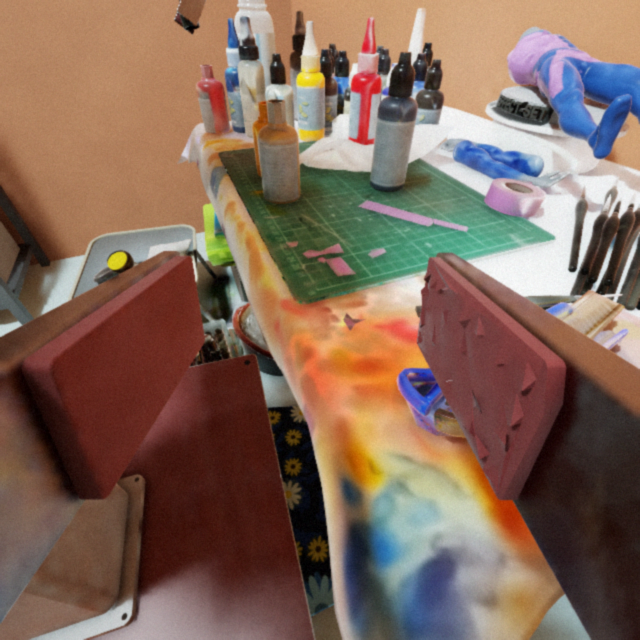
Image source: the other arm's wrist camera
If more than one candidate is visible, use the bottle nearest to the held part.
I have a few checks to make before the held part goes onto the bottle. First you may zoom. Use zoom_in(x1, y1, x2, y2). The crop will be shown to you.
zoom_in(160, 10, 260, 110)
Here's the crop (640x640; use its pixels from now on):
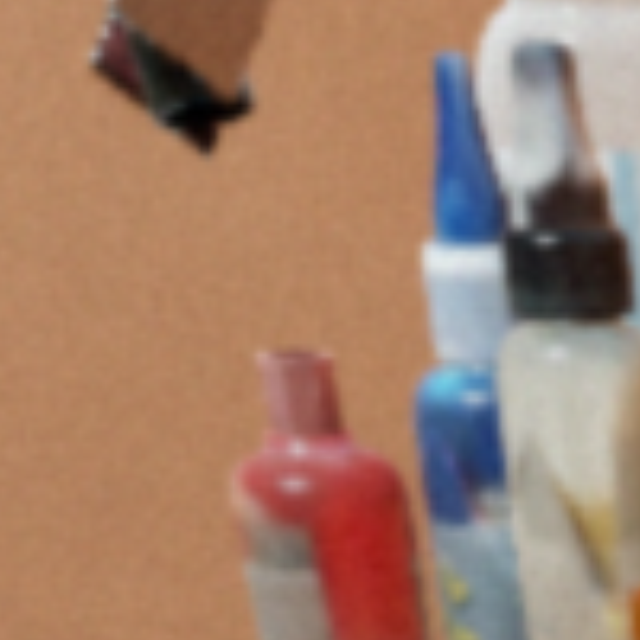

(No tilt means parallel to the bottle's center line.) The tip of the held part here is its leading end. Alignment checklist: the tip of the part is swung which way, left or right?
right

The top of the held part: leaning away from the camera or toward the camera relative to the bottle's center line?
away

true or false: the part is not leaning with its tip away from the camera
true

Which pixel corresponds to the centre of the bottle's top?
[294, 356]

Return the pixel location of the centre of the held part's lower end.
[205, 113]

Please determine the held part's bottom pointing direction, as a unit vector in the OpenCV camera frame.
[0.20, 0.85, 0.49]

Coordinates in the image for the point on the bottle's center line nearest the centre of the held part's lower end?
[250, 114]
